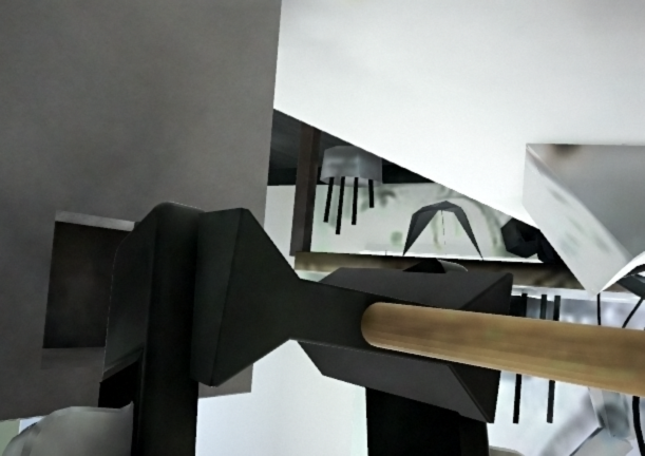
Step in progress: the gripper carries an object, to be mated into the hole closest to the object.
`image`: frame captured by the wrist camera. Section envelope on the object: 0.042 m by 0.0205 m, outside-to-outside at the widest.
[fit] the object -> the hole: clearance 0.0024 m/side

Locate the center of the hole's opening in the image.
(152, 294)
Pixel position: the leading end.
(234, 303)
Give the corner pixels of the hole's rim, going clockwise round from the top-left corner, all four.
(56, 209), (235, 237), (225, 359), (40, 369)
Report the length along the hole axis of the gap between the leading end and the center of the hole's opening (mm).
14
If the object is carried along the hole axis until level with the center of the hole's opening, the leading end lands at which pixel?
(175, 296)
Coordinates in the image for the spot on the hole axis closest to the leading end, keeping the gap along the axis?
(211, 300)
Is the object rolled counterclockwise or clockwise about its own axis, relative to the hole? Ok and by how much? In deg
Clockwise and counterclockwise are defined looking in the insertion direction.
6 degrees clockwise
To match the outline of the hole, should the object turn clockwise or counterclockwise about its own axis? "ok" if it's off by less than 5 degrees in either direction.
counterclockwise
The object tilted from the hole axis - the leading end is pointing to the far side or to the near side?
far side
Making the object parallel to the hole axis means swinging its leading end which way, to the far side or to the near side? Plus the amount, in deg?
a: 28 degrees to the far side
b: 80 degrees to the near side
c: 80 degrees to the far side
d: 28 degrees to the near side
d
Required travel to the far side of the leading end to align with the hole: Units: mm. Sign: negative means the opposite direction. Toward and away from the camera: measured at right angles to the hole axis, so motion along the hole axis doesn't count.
-6
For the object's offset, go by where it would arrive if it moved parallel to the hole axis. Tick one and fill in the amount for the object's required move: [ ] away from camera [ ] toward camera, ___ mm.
Toward camera, 6 mm
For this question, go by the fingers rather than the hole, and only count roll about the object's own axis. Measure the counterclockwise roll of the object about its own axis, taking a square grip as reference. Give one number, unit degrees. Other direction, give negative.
-1
